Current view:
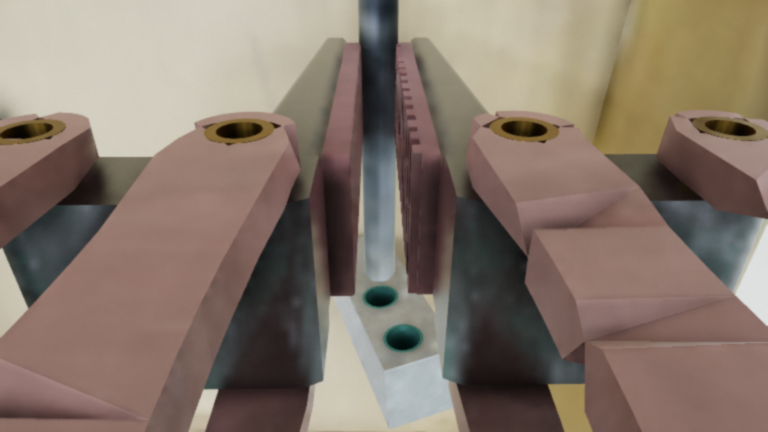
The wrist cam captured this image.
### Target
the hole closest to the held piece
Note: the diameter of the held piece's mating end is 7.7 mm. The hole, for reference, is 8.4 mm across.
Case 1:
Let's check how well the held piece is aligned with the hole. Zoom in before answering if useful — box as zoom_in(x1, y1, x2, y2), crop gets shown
zoom_in(280, 140, 510, 370)
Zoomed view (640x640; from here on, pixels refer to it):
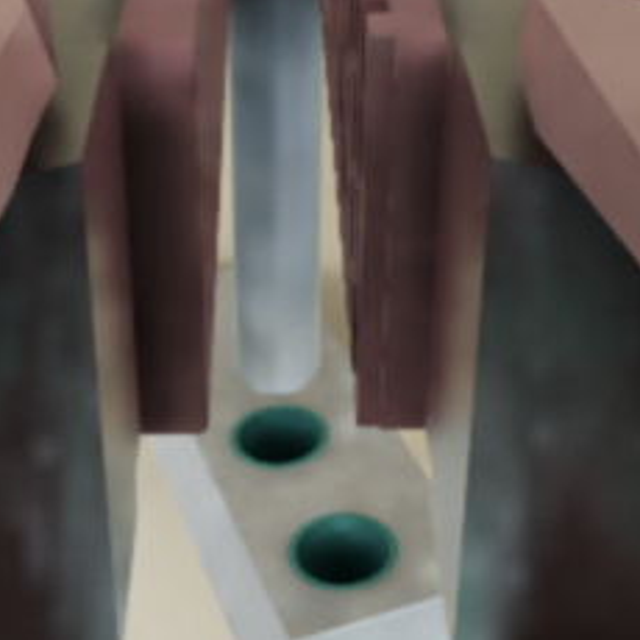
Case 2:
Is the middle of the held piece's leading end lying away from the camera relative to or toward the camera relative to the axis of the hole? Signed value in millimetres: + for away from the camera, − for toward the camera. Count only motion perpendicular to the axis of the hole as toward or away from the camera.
-3
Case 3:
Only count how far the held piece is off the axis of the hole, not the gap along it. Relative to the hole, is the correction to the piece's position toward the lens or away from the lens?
Away from the lens
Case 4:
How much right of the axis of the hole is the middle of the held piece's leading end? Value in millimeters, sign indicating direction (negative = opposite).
0
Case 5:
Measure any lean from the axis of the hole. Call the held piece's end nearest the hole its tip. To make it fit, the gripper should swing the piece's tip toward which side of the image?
Right
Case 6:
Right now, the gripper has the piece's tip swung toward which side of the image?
Left
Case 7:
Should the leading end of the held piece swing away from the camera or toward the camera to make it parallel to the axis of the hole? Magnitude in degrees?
toward, 4.7 degrees
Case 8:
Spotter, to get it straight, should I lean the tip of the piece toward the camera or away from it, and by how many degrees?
Toward the camera, 4.7°
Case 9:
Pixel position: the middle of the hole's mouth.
[279, 435]
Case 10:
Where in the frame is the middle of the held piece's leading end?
[277, 372]
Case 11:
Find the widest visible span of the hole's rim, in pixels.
86 px
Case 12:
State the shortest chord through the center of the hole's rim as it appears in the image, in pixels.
54 px
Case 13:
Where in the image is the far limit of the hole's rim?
[277, 409]
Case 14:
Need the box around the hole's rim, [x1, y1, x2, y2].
[237, 409, 321, 463]
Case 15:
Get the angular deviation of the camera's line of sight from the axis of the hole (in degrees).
51.1 degrees
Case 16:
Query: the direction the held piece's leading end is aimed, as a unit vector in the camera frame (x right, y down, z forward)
[0.00, 0.82, 0.57]
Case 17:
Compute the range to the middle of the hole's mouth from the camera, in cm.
14.8 cm
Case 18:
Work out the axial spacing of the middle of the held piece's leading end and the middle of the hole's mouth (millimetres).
10 mm
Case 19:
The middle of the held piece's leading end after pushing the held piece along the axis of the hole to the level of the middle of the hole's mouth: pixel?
[284, 456]
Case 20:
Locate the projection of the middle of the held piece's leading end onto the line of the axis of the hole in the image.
[272, 353]
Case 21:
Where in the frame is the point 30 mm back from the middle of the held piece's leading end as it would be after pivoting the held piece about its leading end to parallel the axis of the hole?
[252, 84]
